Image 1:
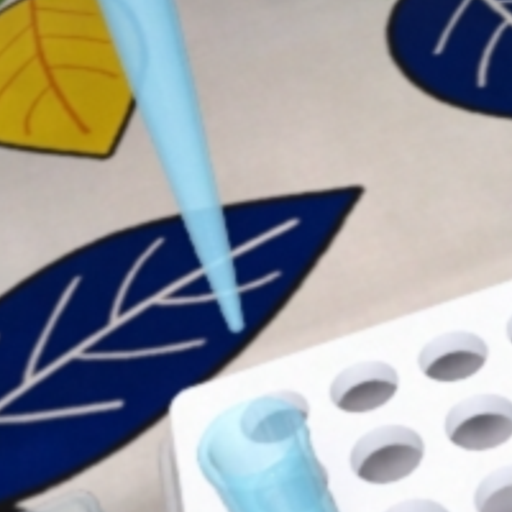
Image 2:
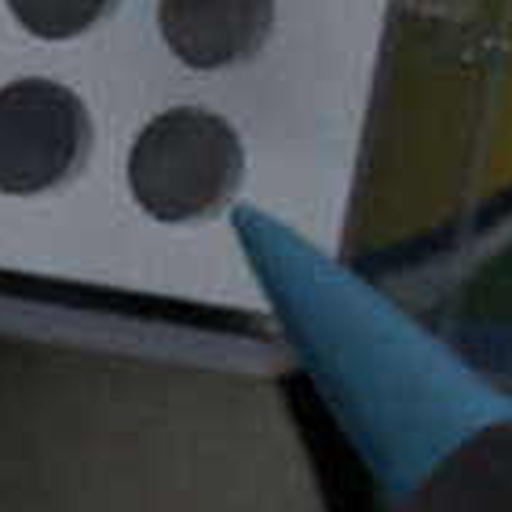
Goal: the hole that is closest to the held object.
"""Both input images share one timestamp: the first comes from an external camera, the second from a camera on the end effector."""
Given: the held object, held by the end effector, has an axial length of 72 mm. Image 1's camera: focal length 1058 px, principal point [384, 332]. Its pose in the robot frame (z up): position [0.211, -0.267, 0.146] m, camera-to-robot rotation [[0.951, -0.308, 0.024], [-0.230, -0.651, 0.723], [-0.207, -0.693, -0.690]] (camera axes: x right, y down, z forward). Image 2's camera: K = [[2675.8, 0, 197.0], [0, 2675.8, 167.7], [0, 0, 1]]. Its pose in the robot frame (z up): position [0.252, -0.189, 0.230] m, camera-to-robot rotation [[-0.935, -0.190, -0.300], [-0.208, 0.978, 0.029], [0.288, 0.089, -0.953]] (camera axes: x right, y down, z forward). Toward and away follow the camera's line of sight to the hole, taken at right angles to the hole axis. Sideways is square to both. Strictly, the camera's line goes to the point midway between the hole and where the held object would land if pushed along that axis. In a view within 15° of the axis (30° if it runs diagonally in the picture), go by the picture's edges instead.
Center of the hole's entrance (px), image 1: [274, 414]
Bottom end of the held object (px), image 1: [237, 327]
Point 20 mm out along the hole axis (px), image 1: [217, 285]
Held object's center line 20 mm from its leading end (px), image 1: [185, 157]
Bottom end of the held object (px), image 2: [240, 213]
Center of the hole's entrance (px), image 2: [186, 169]
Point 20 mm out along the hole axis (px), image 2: [282, 199]
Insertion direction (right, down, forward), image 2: [-0.29, -0.09, 0.95]
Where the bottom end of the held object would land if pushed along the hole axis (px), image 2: [183, 193]
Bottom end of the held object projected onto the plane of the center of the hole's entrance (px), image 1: [270, 404]
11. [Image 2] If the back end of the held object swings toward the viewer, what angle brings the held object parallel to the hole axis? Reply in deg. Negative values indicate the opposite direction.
-3
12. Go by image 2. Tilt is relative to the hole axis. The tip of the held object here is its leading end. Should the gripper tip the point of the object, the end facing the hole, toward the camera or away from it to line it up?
Toward the camera
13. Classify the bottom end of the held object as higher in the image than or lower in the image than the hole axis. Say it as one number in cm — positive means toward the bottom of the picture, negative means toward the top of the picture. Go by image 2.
+0.16
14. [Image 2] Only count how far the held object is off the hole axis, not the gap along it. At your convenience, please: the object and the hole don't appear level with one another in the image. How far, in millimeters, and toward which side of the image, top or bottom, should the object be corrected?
Toward the top, 1.6 mm
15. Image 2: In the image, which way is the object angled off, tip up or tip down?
Tip up
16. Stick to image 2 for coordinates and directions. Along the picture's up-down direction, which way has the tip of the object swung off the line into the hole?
Upward
